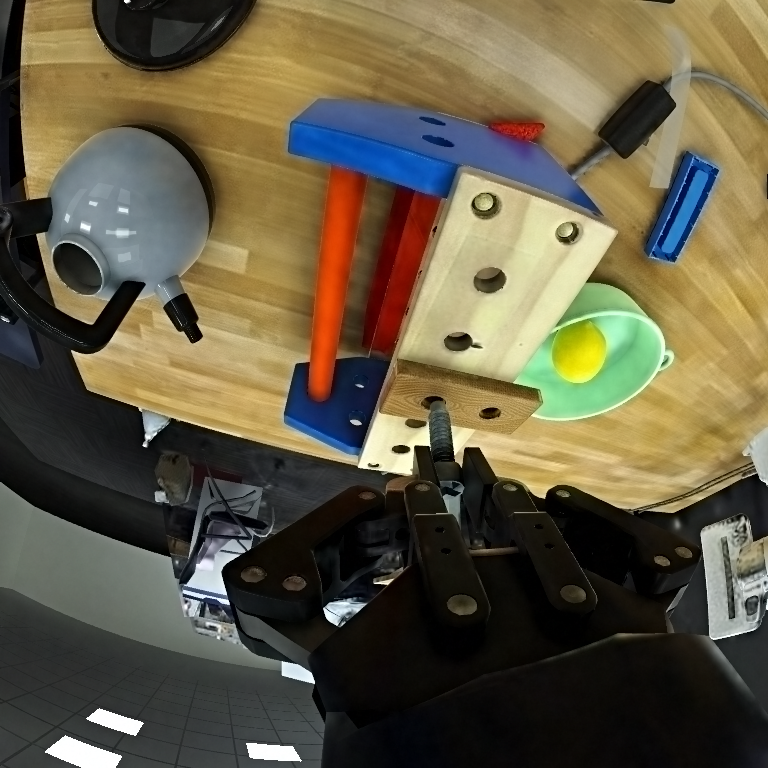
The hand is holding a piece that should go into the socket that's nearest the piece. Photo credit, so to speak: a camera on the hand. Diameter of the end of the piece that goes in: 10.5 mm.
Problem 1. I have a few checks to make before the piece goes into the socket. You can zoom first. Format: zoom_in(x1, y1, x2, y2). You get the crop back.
zoom_in(360, 360, 490, 490)
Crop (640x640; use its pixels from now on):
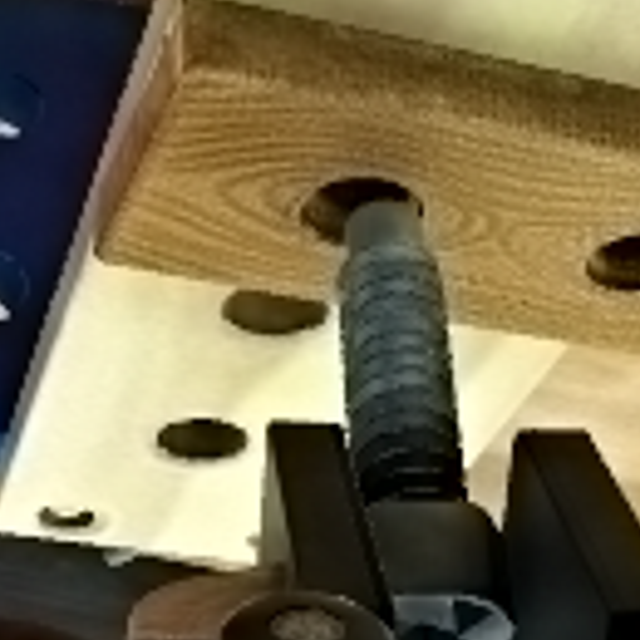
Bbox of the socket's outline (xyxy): [302, 180, 418, 245]
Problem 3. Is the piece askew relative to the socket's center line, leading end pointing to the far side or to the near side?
Far side
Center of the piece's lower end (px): (383, 223)
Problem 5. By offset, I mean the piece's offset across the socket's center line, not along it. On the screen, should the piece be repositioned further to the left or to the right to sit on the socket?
It should be repositioned further to the left.
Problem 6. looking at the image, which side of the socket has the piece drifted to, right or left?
right
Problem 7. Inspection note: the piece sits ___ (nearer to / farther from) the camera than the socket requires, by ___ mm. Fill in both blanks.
Nearer to, 7 mm
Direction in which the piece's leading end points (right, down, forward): [0.03, -0.69, 0.73]
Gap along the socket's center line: 6 mm
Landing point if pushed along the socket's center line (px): (381, 175)
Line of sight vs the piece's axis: 47°
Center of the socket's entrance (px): (361, 213)
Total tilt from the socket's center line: 10°
